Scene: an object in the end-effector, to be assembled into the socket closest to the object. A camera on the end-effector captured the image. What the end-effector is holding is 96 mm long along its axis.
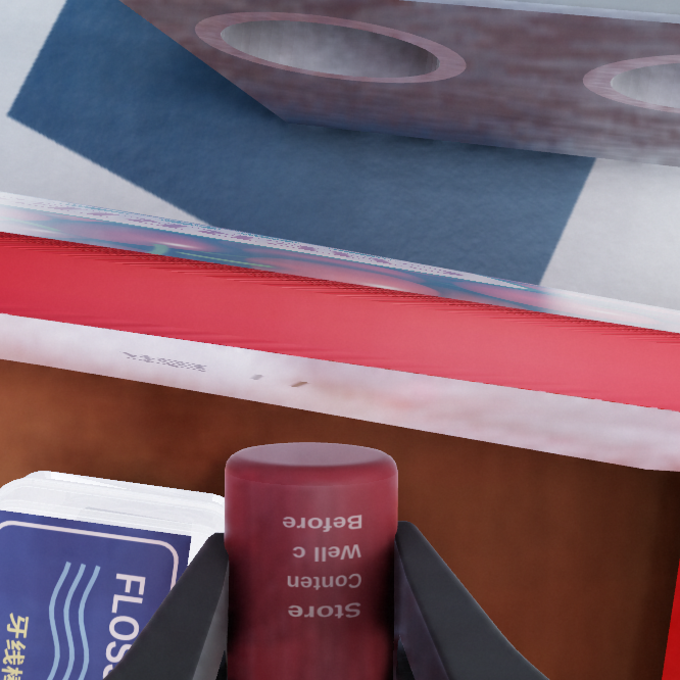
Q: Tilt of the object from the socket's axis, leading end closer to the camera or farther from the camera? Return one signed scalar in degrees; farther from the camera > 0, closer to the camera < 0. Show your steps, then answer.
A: If it were straight, the object would be seen about 105° from end-on
It's seen about 100° from end-on
Its back end leans 105 - 100 = 5° closer to the camera, so its leading end points farther from the camera
Final answer: 5
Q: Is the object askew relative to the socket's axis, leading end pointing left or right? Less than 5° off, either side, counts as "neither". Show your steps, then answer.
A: Leading end at [311, 453]
20 mm back along its center line: [310, 606]
If it were straight, that would be at [291, 599]
The difference has a component of 19.2 px right
At about 7.58 px/mm, that's 19.2 / 7.58 = 2.5 mm
Its back end leans asin(2.5 / 20) = 7° that way, so its leading end points left
Final answer: Left
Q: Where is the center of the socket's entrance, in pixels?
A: [330, 52]
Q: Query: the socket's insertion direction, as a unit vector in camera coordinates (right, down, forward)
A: [0.13, -0.99, -0.08]
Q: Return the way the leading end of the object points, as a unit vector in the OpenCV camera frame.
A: [0.01, -1.00, 0.01]
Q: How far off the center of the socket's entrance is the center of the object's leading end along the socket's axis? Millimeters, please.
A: 51.1 mm
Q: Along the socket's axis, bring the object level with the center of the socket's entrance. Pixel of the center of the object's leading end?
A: [365, 57]
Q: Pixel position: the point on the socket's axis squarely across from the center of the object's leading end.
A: [277, 448]
